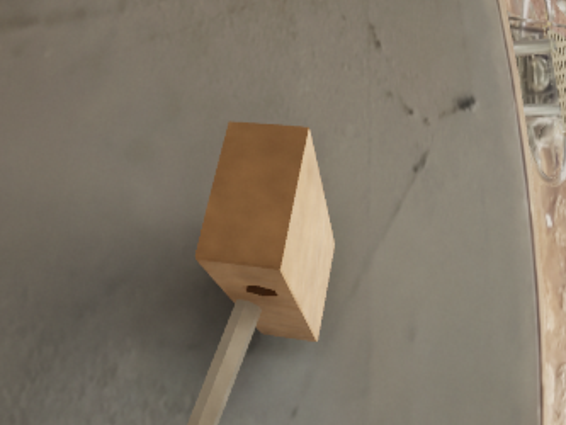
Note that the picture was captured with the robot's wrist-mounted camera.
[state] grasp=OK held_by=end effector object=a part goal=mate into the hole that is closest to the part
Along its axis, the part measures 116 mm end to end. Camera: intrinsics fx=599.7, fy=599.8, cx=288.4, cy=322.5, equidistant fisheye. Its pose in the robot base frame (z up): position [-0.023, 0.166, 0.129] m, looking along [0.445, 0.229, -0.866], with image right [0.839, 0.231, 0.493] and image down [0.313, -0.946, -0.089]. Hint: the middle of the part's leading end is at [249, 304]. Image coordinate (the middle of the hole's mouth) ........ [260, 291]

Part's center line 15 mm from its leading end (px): [228, 359]
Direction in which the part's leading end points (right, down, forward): [0.34, -0.91, 0.23]
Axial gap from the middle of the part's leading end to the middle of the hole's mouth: 2 mm
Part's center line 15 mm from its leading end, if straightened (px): [237, 362]
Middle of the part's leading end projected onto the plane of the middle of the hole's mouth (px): [250, 297]
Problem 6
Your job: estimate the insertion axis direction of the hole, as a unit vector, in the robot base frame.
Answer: [-0.06, 1.00, 0.00]
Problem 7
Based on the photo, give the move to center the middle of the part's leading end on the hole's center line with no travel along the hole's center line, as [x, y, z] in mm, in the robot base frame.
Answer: [-1.9, -0.1, 9.0]
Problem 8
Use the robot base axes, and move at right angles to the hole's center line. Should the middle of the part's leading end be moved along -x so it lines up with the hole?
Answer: Yes
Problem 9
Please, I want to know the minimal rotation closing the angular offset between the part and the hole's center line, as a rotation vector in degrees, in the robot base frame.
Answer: [-3, 0, 9]
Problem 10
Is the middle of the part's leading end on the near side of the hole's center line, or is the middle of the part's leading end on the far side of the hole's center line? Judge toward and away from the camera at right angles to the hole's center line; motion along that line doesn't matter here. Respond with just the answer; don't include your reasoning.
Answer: Far side
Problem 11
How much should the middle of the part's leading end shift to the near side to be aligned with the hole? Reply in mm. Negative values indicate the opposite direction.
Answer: 9
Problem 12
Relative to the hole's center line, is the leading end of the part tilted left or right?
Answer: Right
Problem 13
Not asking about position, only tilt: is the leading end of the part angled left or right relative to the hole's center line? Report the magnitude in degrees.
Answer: Right, 10 degrees
